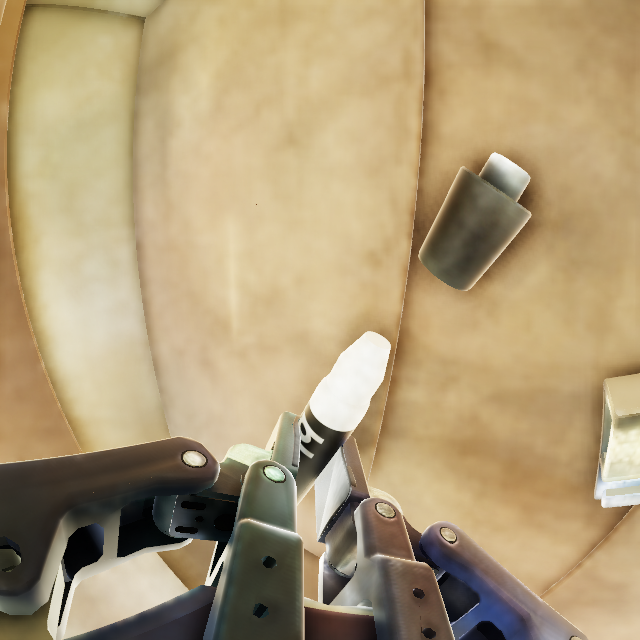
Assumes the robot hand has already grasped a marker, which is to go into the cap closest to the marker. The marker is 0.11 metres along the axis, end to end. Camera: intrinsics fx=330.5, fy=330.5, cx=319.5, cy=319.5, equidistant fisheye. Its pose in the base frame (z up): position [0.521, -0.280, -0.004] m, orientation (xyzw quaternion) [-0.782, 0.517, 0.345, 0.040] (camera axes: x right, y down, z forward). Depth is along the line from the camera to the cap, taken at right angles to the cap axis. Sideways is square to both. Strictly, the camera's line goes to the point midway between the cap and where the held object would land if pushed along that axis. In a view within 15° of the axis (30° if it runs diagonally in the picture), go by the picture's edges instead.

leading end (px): [378, 340]
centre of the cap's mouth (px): [444, 270]
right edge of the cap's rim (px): [469, 287]
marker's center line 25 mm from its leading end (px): [339, 403]
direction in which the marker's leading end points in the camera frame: [0.40, -0.81, -0.42]
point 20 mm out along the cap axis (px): [403, 328]
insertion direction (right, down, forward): [0.38, -0.72, -0.58]
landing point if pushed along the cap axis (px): [430, 262]

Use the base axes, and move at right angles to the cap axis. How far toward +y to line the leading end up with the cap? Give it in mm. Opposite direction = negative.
-3.4

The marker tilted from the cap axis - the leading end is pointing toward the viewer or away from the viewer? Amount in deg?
10° away

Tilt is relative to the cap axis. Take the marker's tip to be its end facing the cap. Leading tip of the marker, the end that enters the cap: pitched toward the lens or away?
Away

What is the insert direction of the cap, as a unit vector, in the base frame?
[0.98, -0.21, 0.01]

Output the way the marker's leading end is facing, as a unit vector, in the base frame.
[0.98, -0.11, -0.15]

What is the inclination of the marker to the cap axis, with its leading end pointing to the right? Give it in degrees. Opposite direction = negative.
-4

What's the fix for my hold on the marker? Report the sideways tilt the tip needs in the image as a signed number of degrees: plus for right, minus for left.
4°
